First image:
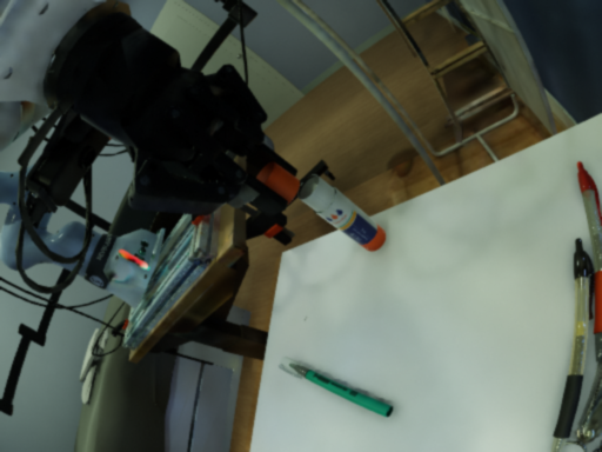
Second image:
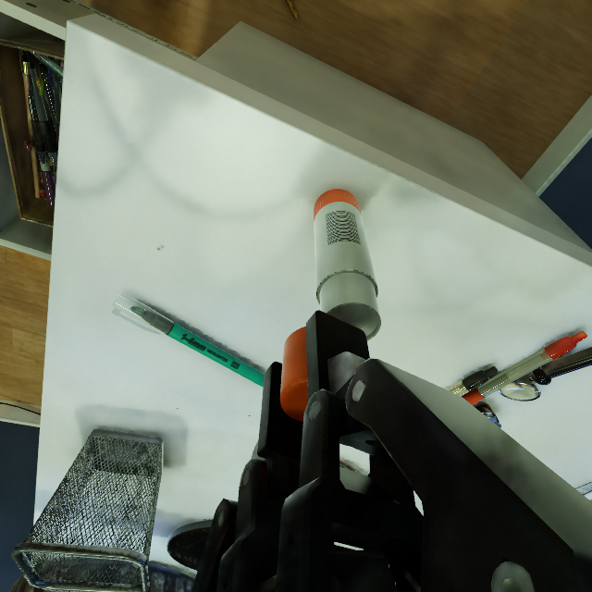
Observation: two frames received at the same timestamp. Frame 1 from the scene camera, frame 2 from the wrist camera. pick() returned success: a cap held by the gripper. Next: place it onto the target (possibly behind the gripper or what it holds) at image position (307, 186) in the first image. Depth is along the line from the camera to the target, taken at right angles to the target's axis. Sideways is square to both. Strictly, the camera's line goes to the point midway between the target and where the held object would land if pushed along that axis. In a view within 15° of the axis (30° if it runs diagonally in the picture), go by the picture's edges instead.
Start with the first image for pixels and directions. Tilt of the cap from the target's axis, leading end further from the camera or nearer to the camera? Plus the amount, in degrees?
2° nearer
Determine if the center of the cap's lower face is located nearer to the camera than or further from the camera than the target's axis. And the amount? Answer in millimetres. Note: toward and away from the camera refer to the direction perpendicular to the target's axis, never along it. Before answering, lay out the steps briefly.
The first image: leading end at (288, 193), target at (307, 186)
The second image: leading end at (318, 350), target at (351, 325)
Let g be the gap along the axis, d the offset away from the first image's camera, and s the offset downward in the first image
s ≈ 13.6 mm
In the first image it looks 9.1 mm out along the axis: 0.88 g + 0.48 d - 0.02 s = 9.1
In the second image it looks 8.2 mm out along the axis: 0.7 g - 0.71 d + 0.1 s = 8.2
Solving: g = 10.3 mm, d = 0.6 mm
Answer: 0.6 mm further
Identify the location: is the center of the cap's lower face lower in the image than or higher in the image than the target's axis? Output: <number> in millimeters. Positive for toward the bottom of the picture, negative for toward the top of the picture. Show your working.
Leading end at (288, 193), target at (307, 186)
Gap along the axis ≈ 10.3 mm
Pushed straight on, it lands at (297, 200)
Its miss has a component of 17.0 px toward the bottom of the picture
Scale that way ≈ 1.25 px/mm
Offset = 17.0 / 1.25 = 13.6 mm
Answer: 13.6
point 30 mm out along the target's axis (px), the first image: (279, 165)
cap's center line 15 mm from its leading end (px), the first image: (273, 183)
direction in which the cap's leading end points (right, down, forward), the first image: [0.73, 0.47, 0.50]
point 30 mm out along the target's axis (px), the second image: (358, 385)
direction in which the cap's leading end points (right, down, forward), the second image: [0.03, -0.61, 0.79]
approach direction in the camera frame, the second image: [0.02, -0.64, 0.77]
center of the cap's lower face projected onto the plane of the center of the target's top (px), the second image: (318, 331)
